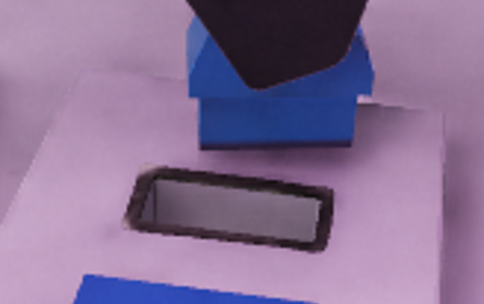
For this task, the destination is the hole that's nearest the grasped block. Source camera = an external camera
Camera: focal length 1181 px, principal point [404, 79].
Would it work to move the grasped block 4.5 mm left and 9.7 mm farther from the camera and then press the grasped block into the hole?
Not yet. That move goes the wrong way. Twist the grasped block 14 degrees clockwise, as seen from its back end. Move the grasped block 4.5 mm left and 9.7 mm closer to the camera. Then push it straight in.
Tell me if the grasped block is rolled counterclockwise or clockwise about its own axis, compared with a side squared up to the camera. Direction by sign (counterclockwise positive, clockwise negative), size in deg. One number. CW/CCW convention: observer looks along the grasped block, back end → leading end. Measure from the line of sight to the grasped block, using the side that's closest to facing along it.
8
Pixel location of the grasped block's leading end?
[274, 133]
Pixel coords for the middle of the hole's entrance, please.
[231, 207]
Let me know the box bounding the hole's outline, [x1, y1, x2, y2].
[136, 173, 322, 243]
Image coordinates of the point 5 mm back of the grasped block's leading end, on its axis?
[276, 100]
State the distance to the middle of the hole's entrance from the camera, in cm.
14.2 cm
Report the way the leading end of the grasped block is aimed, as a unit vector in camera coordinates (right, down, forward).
[-0.11, 0.83, 0.55]
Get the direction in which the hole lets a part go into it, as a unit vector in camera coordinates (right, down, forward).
[-0.12, 0.81, 0.57]
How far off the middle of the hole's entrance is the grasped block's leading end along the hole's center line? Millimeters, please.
3.8 mm
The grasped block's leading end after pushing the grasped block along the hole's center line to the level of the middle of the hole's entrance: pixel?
[272, 157]
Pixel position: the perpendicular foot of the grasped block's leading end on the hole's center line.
[233, 182]
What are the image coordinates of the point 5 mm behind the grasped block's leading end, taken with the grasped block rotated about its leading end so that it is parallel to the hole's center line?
[276, 100]
